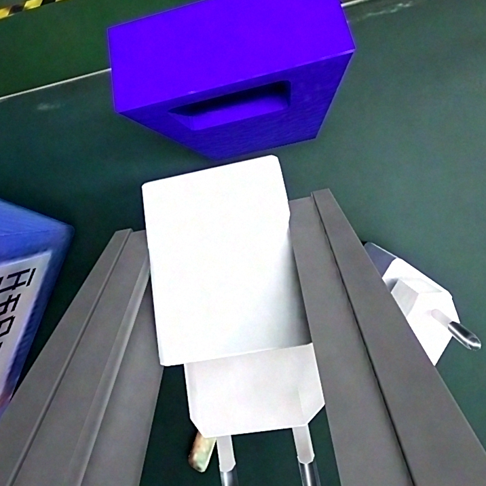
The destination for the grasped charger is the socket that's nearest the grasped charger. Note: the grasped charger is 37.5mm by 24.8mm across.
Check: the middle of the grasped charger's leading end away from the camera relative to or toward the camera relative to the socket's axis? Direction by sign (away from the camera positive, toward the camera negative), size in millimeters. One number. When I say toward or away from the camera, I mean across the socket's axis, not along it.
-3

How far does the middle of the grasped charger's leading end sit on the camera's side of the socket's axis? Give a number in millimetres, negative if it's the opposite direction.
+3

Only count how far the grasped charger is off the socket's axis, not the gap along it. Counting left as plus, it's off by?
9 mm

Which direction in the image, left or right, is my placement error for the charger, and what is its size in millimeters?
Left, 9 mm

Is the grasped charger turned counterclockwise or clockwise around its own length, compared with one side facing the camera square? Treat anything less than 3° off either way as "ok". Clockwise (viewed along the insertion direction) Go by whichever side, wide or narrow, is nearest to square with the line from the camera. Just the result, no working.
counterclockwise

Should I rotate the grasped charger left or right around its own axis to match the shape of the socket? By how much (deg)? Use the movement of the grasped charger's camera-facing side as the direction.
0°

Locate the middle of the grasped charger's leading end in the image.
(217, 173)

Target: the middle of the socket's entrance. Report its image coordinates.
(234, 109)

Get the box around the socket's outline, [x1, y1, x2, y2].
[163, 78, 290, 131]

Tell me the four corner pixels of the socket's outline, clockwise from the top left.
(163, 110), (290, 78), (290, 107), (193, 131)

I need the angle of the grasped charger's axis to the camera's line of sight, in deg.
82°

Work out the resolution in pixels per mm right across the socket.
3.0

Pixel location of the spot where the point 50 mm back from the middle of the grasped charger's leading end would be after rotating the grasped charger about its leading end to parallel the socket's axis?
(250, 362)

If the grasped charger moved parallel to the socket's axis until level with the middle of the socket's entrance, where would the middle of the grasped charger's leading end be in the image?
(206, 110)

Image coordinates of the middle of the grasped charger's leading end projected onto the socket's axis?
(246, 168)
